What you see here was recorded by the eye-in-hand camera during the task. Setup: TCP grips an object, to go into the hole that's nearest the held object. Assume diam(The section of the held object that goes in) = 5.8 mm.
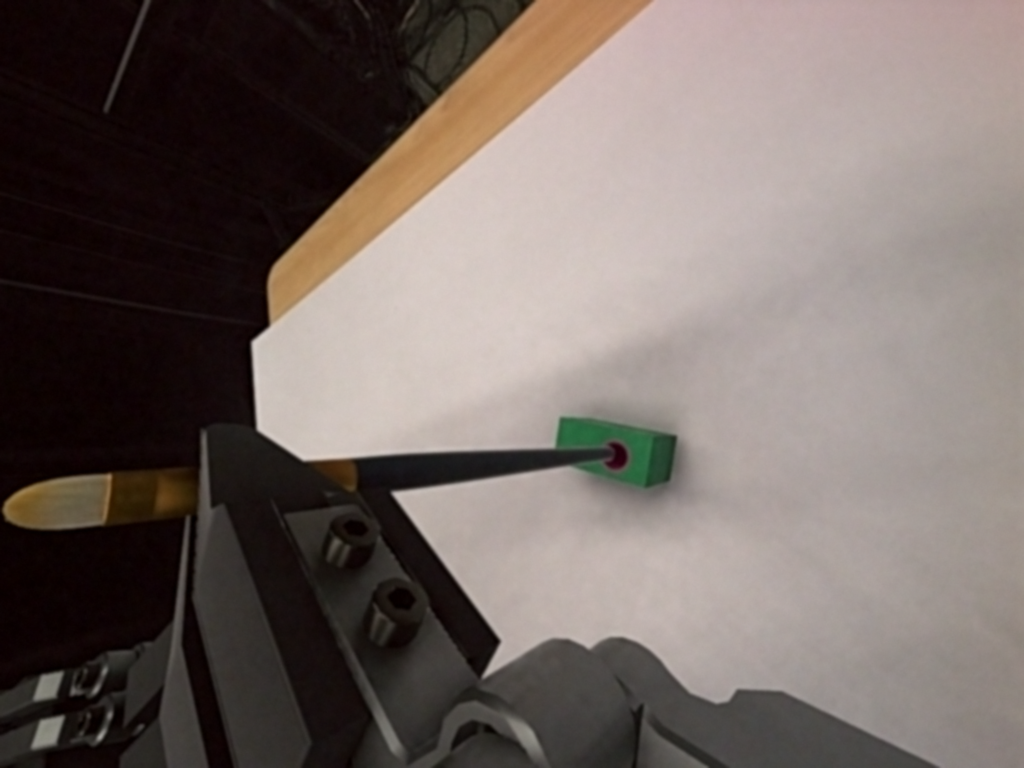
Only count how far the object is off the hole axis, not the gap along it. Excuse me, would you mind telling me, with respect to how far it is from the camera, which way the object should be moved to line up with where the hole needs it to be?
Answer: Farther from the camera
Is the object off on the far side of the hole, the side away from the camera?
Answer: No
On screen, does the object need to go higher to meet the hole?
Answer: No
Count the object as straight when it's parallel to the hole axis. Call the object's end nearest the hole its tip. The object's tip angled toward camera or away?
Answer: toward
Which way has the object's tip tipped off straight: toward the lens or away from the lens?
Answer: Toward the lens, by 3°.
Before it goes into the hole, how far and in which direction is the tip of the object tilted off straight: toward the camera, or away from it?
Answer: 3° toward the camera
